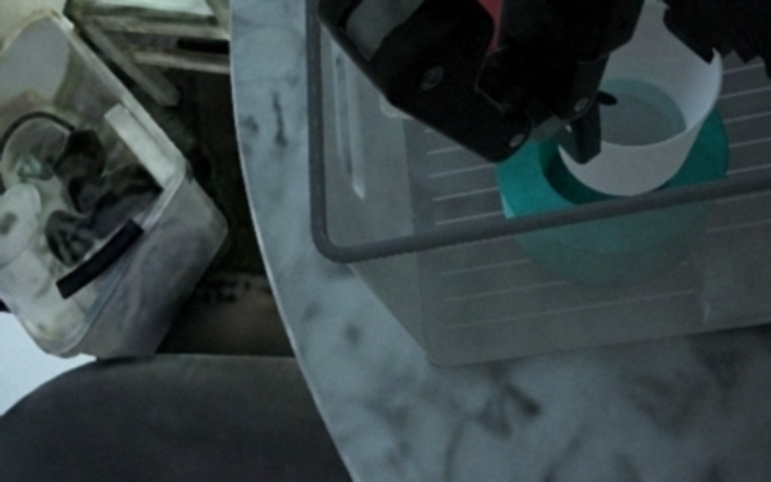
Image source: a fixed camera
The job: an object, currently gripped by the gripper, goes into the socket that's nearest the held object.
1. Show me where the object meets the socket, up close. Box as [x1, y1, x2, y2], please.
[491, 0, 771, 280]
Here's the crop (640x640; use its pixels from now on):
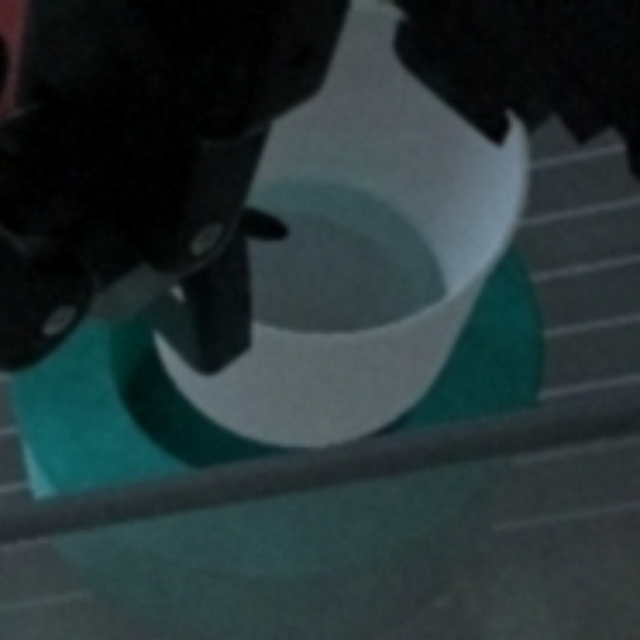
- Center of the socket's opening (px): (266, 342)
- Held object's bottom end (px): (300, 310)
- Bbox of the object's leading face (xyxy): [152, 176, 455, 449]
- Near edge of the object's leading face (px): (290, 449)
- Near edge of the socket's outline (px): (256, 483)
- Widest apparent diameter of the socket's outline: 321 px
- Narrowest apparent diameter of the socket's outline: 270 px
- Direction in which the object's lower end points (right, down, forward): [0.22, 0.24, 0.95]
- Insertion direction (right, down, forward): [0.23, 0.38, 0.89]
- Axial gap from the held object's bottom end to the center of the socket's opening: 3.3 mm
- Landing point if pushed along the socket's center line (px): (299, 321)
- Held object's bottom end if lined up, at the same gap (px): (266, 332)
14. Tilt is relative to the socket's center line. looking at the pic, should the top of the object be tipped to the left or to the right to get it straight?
left
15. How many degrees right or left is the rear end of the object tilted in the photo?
2° right.
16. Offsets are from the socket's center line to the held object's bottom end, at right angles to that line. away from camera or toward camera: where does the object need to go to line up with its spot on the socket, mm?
toward camera, 3.9 mm
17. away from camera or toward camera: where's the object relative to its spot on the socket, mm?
away from camera, 3.9 mm
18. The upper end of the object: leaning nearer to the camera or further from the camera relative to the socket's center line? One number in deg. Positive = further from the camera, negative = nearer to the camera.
-8
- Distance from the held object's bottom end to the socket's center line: 6.1 mm
